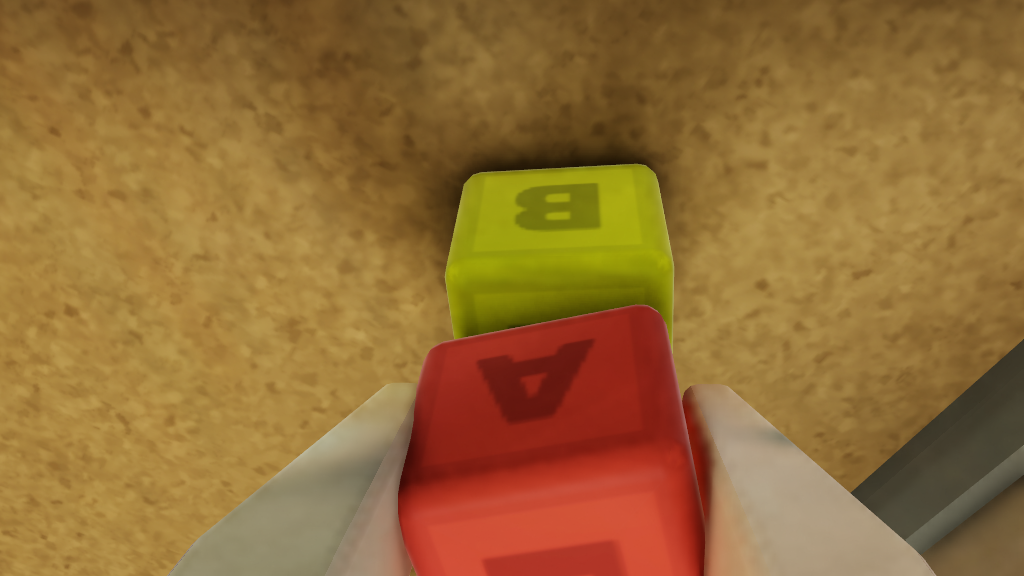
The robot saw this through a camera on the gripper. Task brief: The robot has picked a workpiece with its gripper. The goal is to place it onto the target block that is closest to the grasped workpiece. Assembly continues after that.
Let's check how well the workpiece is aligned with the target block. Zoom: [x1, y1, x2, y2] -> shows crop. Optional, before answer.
[340, 106, 810, 576]
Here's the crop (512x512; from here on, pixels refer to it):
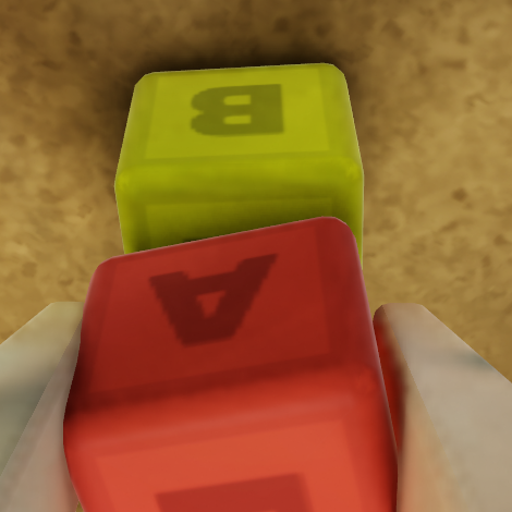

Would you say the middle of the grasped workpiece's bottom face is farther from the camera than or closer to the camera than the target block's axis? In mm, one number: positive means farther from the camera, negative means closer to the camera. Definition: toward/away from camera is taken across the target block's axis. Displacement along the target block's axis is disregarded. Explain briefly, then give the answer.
Leading end at (244, 333), target block at (242, 275)
Gap along the axis ≈ 8.8 mm
Pushed straight on, it lands at (244, 292)
Its miss has a component of 17.6 px farther from the camera
Scale that way ≈ 5.48 px/mm
Offset = 17.6 / 5.48 = 3.2 mm
=> 3.2

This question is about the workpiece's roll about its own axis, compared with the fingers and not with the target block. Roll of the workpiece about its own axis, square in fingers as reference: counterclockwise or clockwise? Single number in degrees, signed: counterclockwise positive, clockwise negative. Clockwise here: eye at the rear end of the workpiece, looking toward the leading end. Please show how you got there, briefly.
Across its leading end, its midline runs from (129, 353) to (365, 312)
Square in the fingers, that would run from (124, 332) to (366, 334)
So it's rolled about 13° counterclockwise
=> 13

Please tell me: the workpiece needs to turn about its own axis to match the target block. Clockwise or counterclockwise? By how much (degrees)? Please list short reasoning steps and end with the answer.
Across its leading end, its midline runs from (129, 353) to (365, 312)
Matched to the target block, that would run from (125, 337) to (366, 329)
So it's rolled about 10° counterclockwise
=> clockwise, 10°

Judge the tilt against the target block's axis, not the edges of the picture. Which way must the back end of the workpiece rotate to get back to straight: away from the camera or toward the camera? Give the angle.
Away from the camera, 5°

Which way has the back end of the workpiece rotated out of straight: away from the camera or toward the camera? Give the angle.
Toward the camera, 5°

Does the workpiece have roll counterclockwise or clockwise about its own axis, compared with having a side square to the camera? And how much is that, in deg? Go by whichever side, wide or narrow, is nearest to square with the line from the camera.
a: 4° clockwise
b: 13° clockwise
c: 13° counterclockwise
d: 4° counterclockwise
c
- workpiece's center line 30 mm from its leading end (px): (243, 497)
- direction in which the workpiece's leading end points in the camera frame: [0.06, -0.47, 0.88]
